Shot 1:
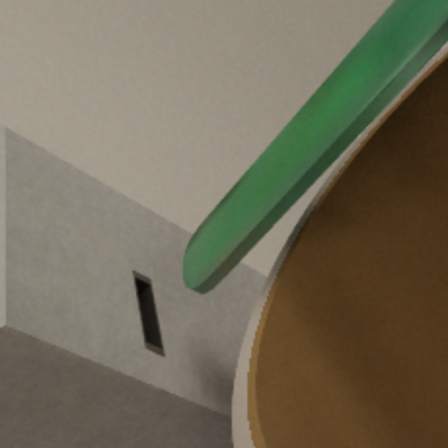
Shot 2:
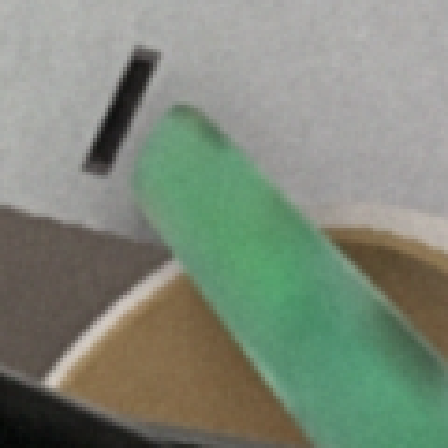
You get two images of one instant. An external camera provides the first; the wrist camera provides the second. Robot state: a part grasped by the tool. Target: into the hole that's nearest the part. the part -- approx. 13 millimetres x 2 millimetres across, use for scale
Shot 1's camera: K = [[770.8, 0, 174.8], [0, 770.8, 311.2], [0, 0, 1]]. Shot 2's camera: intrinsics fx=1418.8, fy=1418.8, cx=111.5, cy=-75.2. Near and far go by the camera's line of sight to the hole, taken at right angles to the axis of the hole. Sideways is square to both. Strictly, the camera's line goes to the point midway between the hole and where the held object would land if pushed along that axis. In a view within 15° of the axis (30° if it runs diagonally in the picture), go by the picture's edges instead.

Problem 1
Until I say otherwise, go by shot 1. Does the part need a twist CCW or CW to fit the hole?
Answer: It needs a 7° twist CCW.

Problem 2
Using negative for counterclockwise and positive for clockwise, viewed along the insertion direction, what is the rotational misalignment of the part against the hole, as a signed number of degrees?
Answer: +7°

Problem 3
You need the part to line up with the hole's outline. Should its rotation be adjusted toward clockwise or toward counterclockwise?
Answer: It should be adjusted toward counterclockwise.

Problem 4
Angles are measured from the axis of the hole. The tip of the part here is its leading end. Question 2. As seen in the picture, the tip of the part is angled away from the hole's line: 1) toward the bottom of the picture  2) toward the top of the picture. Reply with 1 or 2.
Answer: 1

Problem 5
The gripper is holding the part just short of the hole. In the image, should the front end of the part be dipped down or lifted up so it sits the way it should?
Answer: up

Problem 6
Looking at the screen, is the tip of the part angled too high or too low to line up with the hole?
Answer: Too low

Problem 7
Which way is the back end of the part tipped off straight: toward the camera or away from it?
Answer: The back end is tipped toward the camera.

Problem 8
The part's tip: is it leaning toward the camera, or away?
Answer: away

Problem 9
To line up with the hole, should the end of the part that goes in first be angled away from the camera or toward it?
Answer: toward
